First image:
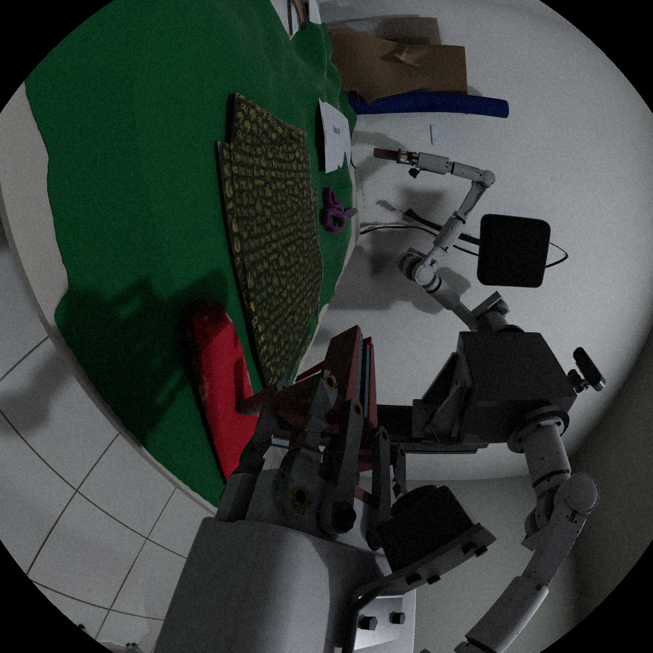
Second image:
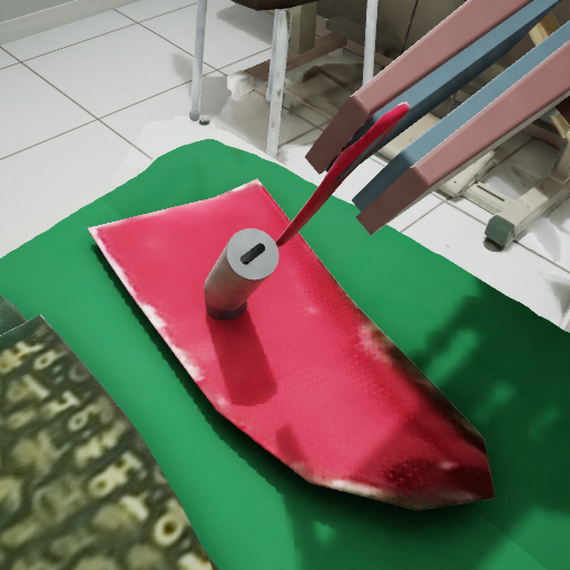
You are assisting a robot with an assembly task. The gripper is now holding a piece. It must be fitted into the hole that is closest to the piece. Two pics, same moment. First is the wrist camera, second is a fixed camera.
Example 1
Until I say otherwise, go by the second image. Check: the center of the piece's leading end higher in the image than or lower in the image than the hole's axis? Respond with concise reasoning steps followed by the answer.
Leading end at [283, 240], hole at [253, 253]
Gap along the axis ≈ 16.1 mm
Pushed straight in, it lands at [268, 258]
Its miss has a component of 3.4 px down in the image
Scale that way ≈ 3.54 px/mm
Offset = 3.4 / 3.54 = 1.0 mm
Final answer: Lower

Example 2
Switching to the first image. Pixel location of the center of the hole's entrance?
[283, 389]

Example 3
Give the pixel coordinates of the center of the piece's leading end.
[295, 379]

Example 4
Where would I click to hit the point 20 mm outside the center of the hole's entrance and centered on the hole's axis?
[303, 378]

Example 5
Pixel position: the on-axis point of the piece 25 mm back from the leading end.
[323, 364]

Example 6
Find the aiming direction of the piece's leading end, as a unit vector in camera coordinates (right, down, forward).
[-0.79, 0.50, 0.34]

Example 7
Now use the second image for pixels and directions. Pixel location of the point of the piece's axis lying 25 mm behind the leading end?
[314, 204]

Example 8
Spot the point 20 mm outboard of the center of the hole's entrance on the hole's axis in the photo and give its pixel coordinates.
[271, 230]

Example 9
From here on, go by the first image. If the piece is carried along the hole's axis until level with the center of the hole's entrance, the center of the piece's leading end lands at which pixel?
[279, 388]

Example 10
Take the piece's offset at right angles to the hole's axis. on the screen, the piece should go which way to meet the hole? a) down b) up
a

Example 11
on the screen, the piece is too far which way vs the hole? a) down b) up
b
